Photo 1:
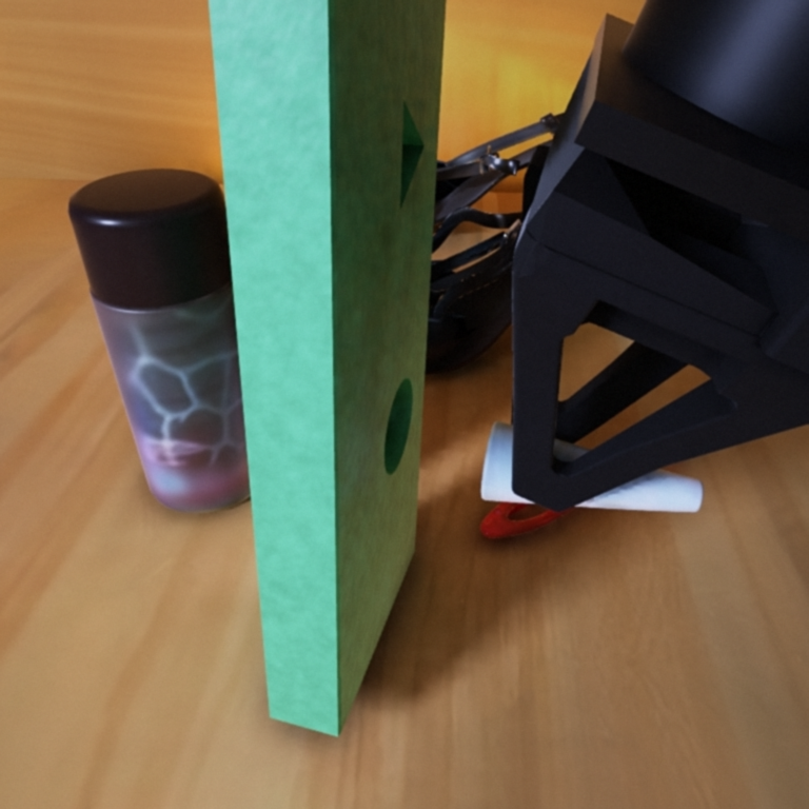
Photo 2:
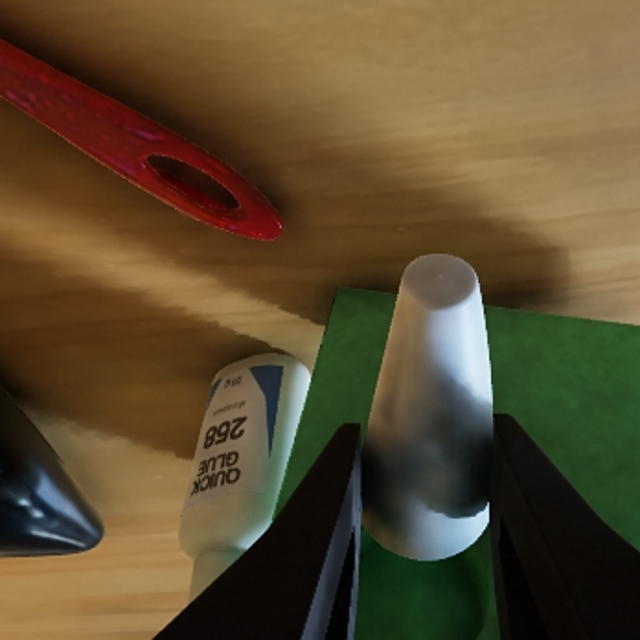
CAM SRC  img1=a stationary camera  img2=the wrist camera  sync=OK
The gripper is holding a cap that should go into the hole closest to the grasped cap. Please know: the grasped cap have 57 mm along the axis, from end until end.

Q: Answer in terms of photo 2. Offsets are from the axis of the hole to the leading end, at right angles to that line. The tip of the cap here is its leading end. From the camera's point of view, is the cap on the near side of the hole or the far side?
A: The far side.
